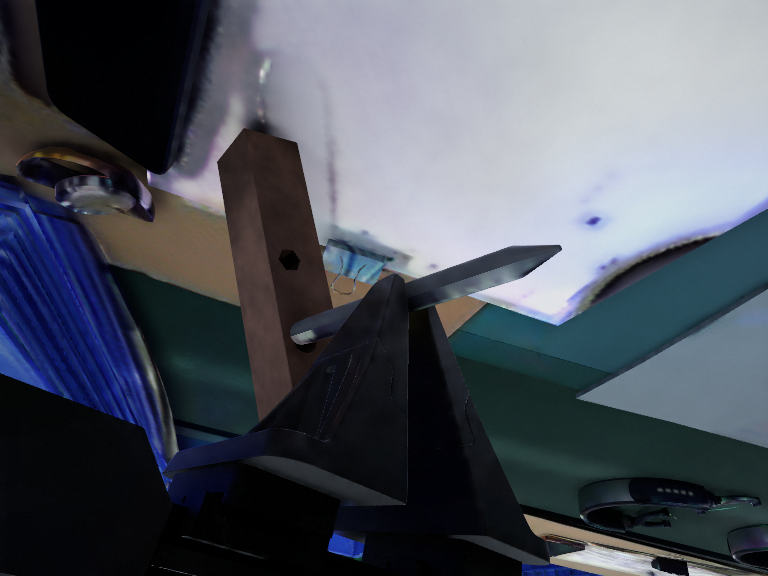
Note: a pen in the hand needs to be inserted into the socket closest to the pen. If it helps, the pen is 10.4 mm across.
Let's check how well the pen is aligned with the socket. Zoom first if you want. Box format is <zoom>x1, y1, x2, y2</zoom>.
<zoom>250, 280, 370, 400</zoom>
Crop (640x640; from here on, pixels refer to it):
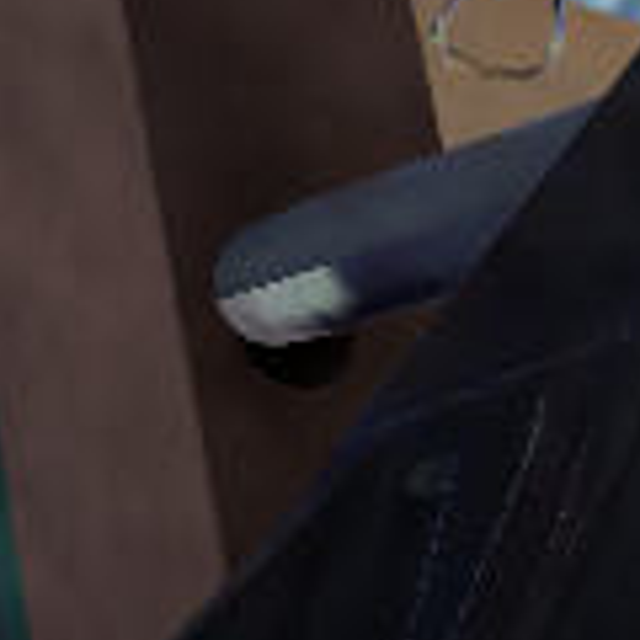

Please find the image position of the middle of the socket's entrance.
[295, 319]

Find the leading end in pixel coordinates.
[260, 286]

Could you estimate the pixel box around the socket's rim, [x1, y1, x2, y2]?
[232, 249, 356, 390]

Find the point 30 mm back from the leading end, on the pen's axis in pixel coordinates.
[475, 216]

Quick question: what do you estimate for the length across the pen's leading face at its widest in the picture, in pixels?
121 px

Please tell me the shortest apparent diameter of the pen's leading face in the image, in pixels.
104 px

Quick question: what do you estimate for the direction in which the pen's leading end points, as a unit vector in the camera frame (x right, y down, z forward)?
[-0.63, 0.24, 0.74]

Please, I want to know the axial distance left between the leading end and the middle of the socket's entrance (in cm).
0.07 cm

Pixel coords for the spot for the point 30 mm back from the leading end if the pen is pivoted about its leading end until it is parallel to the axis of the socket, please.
[487, 163]

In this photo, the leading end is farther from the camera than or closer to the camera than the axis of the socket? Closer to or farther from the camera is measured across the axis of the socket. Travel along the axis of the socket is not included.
Closer

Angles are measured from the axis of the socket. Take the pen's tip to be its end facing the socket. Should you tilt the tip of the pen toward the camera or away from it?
toward

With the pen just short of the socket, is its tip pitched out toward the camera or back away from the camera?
Back away from the camera

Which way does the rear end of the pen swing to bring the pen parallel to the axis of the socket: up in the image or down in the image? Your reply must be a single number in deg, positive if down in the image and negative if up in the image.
-6

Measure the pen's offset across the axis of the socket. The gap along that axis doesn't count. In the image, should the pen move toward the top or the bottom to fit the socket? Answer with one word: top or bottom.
bottom

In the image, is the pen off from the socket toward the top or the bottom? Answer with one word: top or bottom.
top

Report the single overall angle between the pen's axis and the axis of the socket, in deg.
8°
